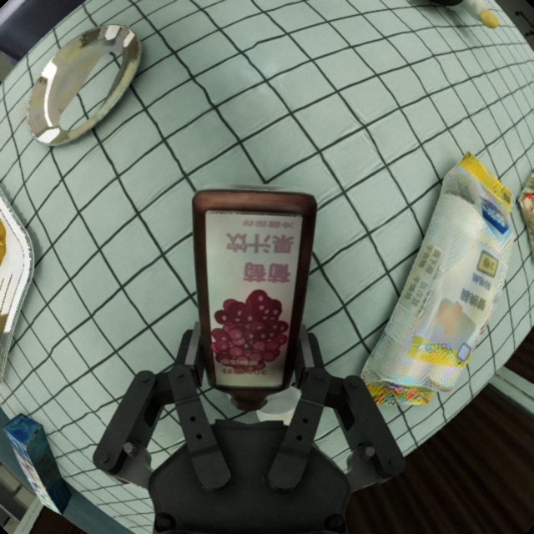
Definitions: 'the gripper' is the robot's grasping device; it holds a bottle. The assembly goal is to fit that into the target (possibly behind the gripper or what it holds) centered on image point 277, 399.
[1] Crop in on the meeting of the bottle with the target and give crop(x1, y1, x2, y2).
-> crop(180, 220, 390, 430)
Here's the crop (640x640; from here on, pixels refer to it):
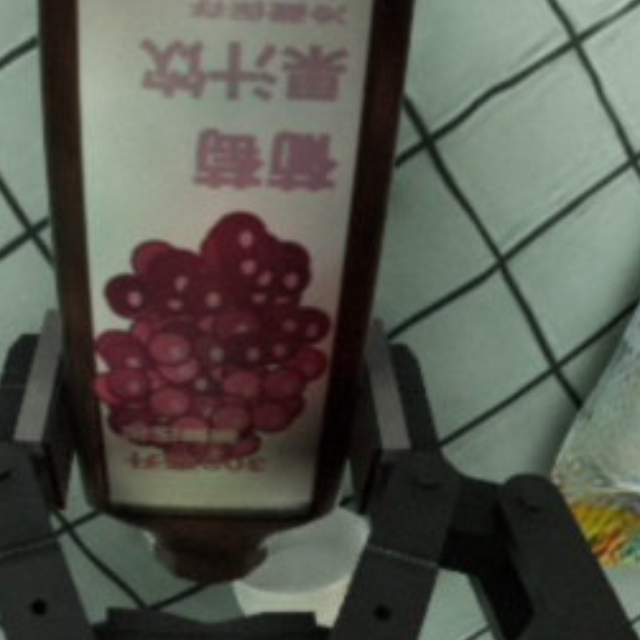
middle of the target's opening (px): [298, 546]
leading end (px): [210, 535]
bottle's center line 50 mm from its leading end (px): [212, 395]
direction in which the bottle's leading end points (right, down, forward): [-0.05, 0.91, 0.41]
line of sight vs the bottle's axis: 37 deg
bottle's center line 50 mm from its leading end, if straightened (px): [164, 364]
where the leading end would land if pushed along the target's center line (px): [215, 554]
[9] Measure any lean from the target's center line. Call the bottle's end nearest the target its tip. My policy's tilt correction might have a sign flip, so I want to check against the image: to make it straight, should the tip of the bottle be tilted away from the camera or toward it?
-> The tip should be tilted toward the camera.
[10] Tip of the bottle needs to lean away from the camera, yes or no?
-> No
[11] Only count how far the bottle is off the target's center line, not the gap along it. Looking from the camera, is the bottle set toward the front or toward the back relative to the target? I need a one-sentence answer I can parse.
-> It is set toward the back.
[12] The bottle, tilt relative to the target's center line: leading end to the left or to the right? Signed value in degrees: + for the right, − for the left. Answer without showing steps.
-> -11
